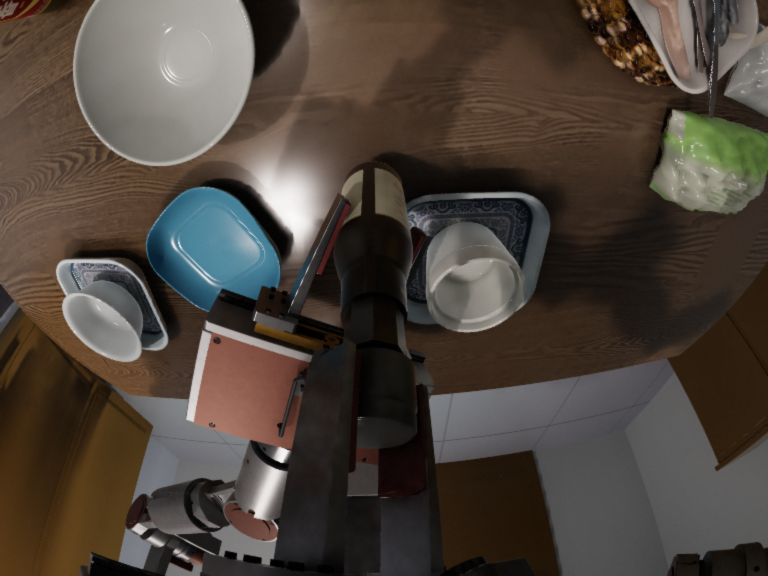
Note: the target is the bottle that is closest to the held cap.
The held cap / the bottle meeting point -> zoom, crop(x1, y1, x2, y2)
crop(330, 300, 480, 450)
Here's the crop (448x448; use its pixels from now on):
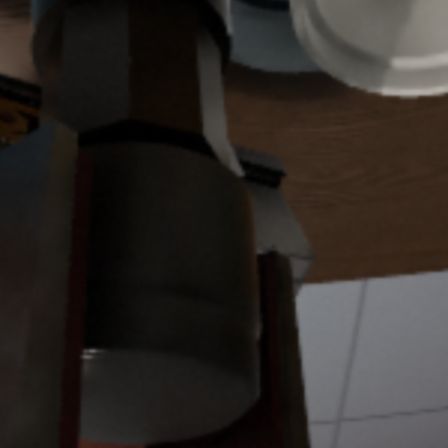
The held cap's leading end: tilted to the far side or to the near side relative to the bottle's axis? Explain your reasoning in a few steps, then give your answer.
If it were straight, the held cap would be seen about 55° from end-on
It's seen about 58° from end-on
Its tail end leans 58 - 55 = 3° to the far side, so its leading end points to the near side
Answer: Near side
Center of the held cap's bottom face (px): (132, 212)
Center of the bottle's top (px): (133, 180)
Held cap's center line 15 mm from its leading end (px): (131, 315)
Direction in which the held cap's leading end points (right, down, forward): [0.00, -0.70, 0.71]
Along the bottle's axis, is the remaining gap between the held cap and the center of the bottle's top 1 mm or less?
No
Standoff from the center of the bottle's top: 5.3 mm
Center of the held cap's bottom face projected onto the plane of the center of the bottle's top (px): (132, 179)
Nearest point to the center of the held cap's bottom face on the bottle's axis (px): (134, 213)
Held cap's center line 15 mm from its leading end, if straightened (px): (135, 311)
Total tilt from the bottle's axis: 4 degrees
